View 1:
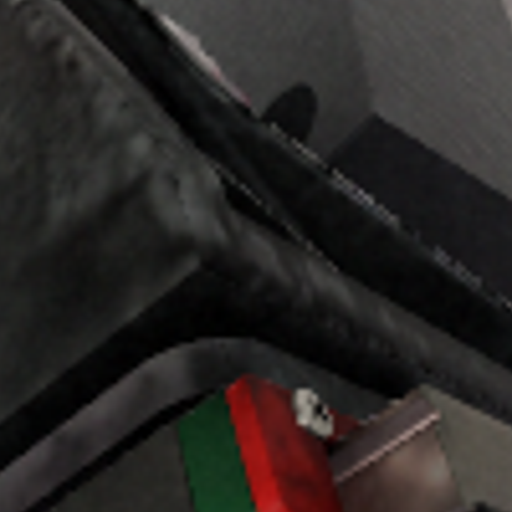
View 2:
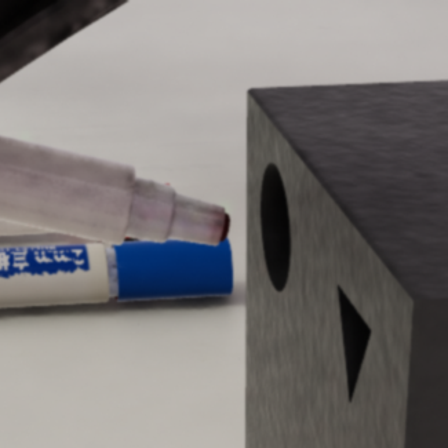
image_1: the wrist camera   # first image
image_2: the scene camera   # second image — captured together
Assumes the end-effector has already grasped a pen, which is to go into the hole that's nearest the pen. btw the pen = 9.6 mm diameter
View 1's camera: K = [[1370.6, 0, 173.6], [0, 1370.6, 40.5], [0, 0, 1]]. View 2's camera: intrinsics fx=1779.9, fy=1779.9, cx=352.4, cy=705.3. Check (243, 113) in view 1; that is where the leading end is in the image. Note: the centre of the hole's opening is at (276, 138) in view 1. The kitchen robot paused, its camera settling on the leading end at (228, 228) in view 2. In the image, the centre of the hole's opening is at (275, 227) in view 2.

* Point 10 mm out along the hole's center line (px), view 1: (213, 99)
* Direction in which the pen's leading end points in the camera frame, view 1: [0.69, 0.44, 0.57]
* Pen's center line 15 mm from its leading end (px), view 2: (107, 201)
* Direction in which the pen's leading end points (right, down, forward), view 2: [0.95, 0.14, 0.26]
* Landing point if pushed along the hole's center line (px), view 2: (274, 225)
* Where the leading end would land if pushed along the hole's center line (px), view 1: (279, 135)
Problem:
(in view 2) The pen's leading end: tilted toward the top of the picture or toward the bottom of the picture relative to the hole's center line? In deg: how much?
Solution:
15° down
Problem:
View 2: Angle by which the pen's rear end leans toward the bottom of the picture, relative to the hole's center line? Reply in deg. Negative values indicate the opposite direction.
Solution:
-15
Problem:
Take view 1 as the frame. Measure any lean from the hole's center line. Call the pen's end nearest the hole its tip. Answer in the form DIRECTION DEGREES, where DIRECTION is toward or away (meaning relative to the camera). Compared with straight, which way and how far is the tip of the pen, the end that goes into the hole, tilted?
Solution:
away 16
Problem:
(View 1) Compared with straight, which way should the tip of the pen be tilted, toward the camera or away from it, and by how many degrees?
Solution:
Toward the camera, 16°
